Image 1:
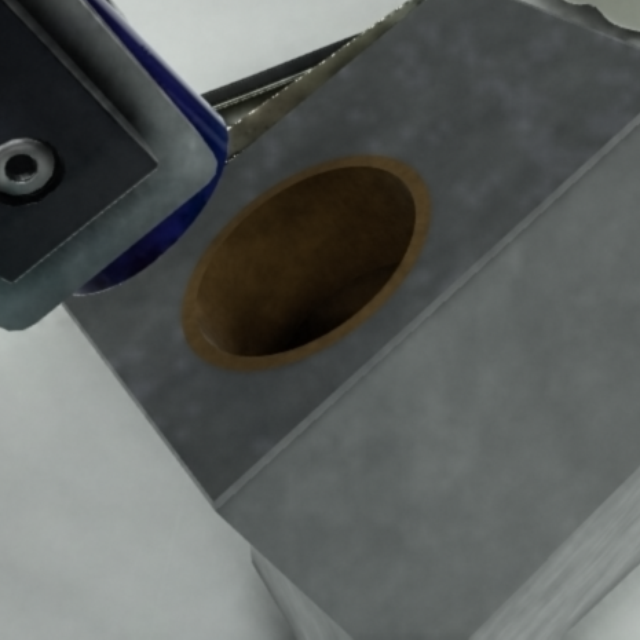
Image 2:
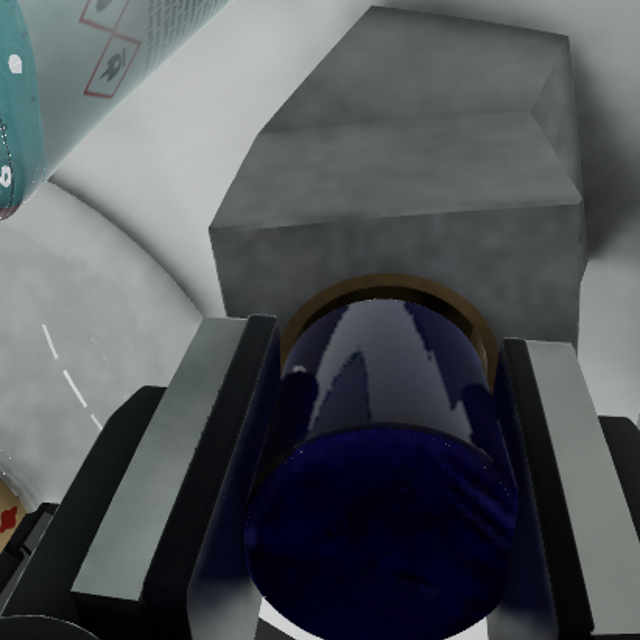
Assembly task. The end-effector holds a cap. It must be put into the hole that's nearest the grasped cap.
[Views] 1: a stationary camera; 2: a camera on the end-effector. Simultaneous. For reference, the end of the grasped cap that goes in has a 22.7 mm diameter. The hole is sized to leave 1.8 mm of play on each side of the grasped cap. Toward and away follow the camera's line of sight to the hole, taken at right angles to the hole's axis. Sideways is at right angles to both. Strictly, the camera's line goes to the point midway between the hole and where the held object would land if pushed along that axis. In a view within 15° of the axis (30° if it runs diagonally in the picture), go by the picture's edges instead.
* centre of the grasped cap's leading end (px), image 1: (137, 199)
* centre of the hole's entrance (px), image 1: (303, 255)
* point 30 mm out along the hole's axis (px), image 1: (133, 38)
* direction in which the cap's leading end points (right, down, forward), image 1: [0.49, 0.57, 0.66]
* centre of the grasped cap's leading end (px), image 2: (383, 394)
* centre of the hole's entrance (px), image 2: (387, 374)
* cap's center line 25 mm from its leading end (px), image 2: (384, 539)
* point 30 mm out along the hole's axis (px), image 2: (388, 539)
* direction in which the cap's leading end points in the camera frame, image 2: [-0.05, -0.41, 0.91]
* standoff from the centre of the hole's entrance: 17.2 mm
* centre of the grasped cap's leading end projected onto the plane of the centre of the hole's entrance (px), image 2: (384, 315)
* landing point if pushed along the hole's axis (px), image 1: (236, 311)

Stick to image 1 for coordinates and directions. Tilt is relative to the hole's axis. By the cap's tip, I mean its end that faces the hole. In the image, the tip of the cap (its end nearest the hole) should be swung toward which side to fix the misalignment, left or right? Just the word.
left

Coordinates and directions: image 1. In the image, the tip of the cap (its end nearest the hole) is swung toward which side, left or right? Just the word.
right

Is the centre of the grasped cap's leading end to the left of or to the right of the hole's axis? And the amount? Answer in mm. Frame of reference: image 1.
left, 9.0 mm

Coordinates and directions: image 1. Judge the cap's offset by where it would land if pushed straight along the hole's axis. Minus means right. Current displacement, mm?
9.0 mm
